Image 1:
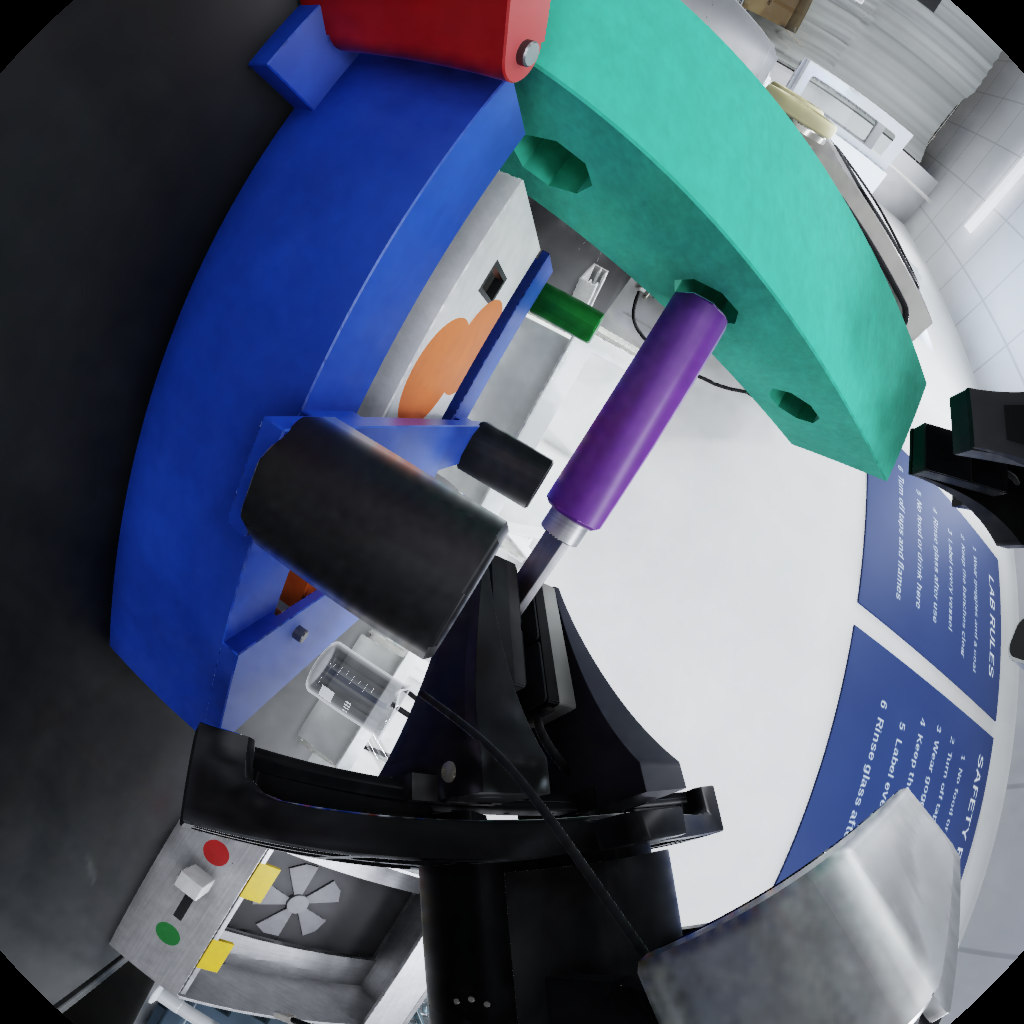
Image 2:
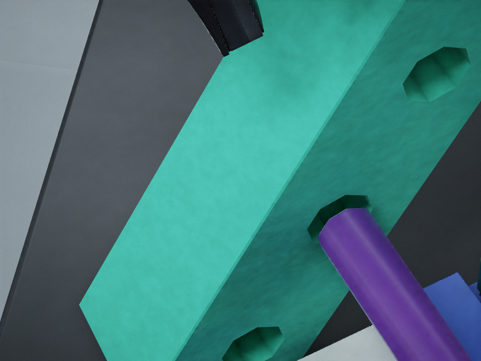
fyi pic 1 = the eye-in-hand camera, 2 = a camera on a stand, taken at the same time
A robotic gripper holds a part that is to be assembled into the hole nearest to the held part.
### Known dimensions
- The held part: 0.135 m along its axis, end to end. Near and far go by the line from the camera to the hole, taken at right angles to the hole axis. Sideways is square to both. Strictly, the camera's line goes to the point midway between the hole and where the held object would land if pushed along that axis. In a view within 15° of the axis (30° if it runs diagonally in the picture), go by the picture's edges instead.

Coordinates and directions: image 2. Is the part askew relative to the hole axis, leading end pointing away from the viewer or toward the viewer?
toward

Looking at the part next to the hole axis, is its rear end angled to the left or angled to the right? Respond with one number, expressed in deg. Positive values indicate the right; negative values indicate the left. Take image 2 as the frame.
2

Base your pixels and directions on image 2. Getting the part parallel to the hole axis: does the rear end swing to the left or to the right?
left

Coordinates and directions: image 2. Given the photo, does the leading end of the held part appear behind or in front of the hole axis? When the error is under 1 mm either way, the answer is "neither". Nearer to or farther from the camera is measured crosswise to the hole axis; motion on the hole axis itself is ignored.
neither
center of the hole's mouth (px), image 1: (705, 301)
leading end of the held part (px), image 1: (702, 307)
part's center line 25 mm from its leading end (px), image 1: (662, 373)
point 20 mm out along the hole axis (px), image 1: (676, 353)
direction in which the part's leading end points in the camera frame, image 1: [0.52, -0.83, -0.21]
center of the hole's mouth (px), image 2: (340, 219)
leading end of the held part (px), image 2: (342, 225)
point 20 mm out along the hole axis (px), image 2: (369, 266)
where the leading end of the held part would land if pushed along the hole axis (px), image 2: (338, 219)
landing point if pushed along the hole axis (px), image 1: (706, 301)

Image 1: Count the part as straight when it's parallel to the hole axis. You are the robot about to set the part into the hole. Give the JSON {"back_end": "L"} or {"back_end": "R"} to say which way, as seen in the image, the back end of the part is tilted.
{"back_end": "L"}

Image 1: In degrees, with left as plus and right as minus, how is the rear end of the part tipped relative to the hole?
+2°
